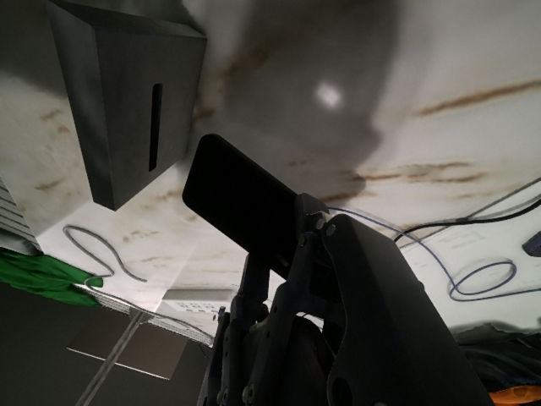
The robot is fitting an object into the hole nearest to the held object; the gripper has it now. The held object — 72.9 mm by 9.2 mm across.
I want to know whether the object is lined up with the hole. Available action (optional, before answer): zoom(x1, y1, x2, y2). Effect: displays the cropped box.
zoom(80, 0, 400, 320)
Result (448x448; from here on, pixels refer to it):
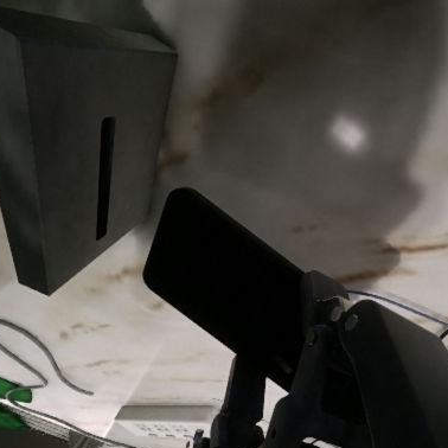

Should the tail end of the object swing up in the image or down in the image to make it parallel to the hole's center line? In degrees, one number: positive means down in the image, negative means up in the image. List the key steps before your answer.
Leading end at (157, 236)
50 mm back along its center line: (229, 289)
If it were straight, that would be at (237, 277)
The difference has a component of 14.0 px down in the image
At about 1.73 px/mm, that's 14.0 / 1.73 = 8.1 mm
Its tail end leans asin(8.1 / 50) = 9° that way, so its leading end points up in the image
Answer: -9

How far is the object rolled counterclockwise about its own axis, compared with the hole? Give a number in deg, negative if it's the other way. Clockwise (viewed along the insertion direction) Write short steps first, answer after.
Across its leading end, its midline runs from (144, 274) to (174, 187)
Matched to the hole, that would run from (147, 272) to (171, 188)
So it's rolled about 4° clockwise
Answer: -4

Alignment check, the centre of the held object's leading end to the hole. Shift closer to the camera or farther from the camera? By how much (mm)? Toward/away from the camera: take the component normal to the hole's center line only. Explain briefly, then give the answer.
Leading end at (157, 236), hole at (104, 187)
Gap along the axis ≈ 35.7 mm
Pushed straight in, it lands at (94, 203)
Its miss has a component of 1.1 px closer to the camera
Scale that way ≈ 1.02 px/mm
Offset = 1.1 / 1.02 = 1.1 mm
Answer: 1.1 mm farther

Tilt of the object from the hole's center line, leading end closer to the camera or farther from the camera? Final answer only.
farther
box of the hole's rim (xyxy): [95, 115, 115, 242]
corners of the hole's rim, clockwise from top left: (101, 118), (115, 115), (106, 234), (95, 242)
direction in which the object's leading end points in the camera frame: [-0.80, -0.60, -0.01]
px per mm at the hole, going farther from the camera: 1.0
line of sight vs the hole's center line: 64°
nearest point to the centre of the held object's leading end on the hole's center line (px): (166, 220)
